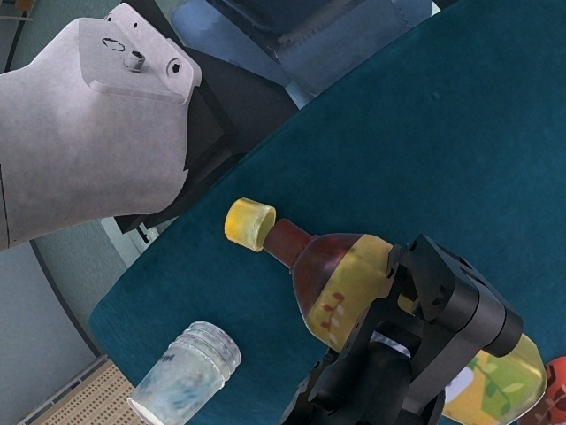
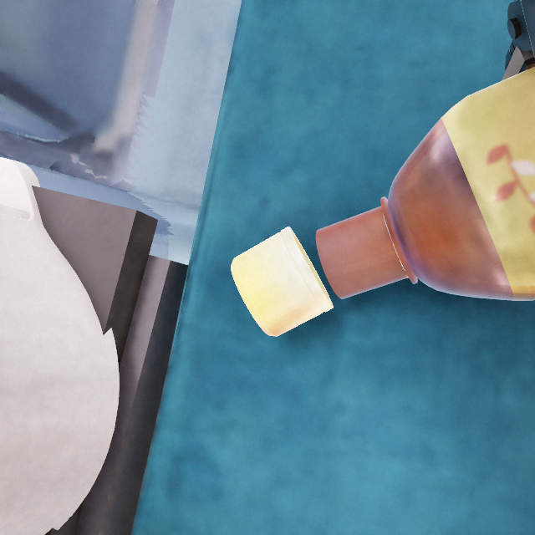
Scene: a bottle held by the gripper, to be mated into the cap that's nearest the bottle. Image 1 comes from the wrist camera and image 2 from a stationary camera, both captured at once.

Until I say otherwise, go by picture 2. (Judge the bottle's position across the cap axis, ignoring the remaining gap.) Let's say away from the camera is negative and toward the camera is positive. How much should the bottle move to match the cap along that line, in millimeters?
+2.5 mm
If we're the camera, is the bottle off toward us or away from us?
away from us
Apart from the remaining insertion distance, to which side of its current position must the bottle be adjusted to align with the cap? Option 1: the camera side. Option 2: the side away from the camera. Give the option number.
1
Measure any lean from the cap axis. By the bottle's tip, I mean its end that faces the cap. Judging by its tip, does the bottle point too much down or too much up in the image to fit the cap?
up
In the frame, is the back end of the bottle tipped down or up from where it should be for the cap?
down
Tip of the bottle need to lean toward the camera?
Yes
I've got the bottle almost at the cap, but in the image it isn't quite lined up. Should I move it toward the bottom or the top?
top
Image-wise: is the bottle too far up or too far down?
Too far down
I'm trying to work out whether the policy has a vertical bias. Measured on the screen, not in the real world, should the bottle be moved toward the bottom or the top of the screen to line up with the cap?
Top
